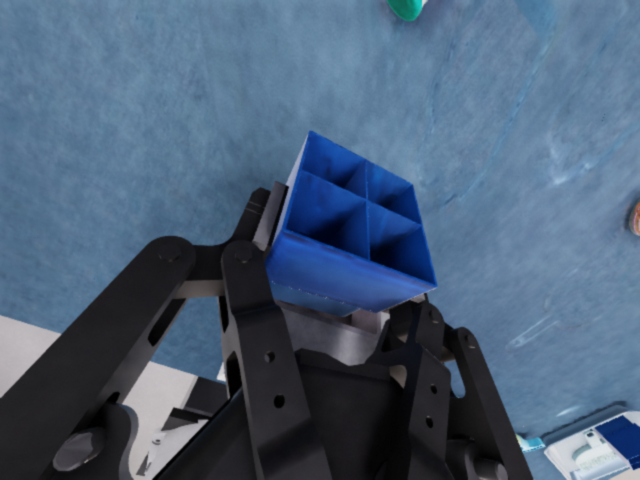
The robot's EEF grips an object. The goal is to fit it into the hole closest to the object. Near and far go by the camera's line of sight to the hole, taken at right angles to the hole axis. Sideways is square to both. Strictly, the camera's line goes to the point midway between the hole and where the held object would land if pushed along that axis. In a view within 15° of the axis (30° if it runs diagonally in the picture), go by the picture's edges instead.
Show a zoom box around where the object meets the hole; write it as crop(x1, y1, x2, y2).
crop(80, 130, 390, 440)
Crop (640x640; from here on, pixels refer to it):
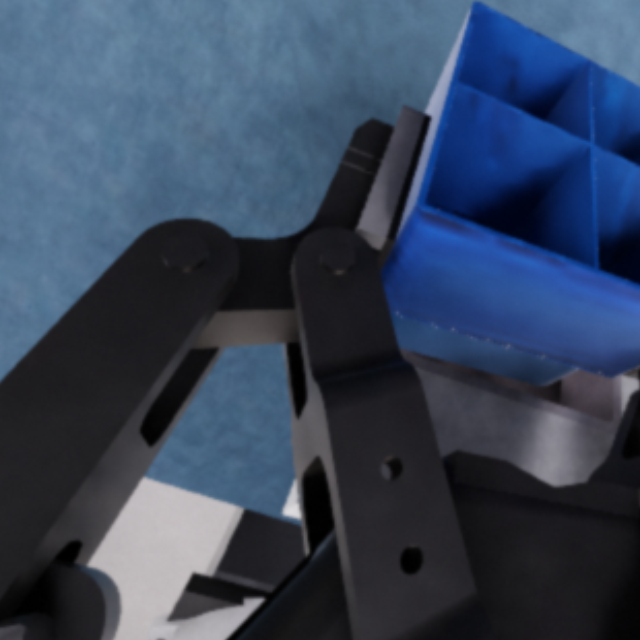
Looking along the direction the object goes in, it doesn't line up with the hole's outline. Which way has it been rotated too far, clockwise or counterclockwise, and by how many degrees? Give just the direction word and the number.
counterclockwise 4.2
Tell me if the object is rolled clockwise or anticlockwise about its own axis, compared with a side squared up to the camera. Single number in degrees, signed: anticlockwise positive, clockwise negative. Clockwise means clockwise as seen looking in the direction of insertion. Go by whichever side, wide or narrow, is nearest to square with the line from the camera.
+28.1
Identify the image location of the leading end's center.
(478, 270)
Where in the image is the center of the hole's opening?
(531, 293)
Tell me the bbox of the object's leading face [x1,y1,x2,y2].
[353, 165, 563, 392]
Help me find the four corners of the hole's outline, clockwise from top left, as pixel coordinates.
(462, 183), (614, 251), (613, 423), (410, 353)
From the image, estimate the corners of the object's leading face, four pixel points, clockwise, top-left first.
(407, 165), (563, 227), (560, 392), (353, 335)
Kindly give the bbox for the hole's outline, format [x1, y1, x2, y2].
[410, 183, 614, 423]
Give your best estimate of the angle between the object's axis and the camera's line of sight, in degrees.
36.3°
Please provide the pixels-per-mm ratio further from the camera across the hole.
2.4
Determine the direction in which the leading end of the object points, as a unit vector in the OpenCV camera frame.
[-0.43, 0.52, 0.74]
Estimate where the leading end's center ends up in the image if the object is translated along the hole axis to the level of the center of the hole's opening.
(474, 275)
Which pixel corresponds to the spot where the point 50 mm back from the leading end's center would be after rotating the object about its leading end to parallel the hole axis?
(565, 170)
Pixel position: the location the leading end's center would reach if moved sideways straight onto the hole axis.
(536, 288)
